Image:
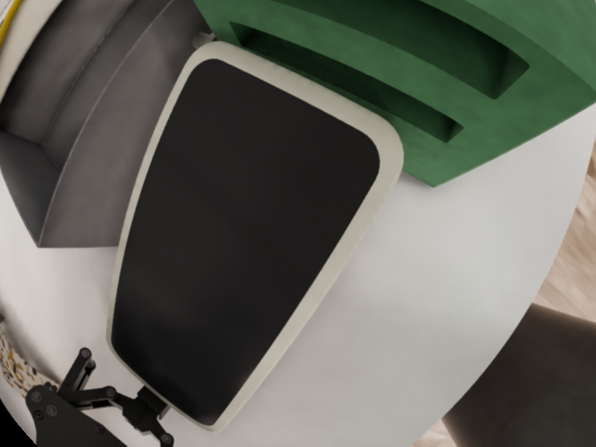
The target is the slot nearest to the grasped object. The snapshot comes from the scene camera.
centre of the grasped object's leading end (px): [301, 78]
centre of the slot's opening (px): [334, 73]
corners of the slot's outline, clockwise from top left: [227, 19], [465, 126], [446, 143], [241, 46]
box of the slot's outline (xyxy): [227, 19, 465, 143]
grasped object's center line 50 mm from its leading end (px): [226, 221]
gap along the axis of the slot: 5 mm
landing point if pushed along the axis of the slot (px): [310, 65]
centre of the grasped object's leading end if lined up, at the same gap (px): [325, 88]
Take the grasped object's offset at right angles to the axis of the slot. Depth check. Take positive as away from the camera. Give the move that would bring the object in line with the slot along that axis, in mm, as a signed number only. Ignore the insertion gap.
-4
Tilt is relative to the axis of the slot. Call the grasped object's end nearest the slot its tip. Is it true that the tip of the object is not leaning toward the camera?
No
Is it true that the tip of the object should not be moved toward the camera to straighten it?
Yes
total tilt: 15 degrees
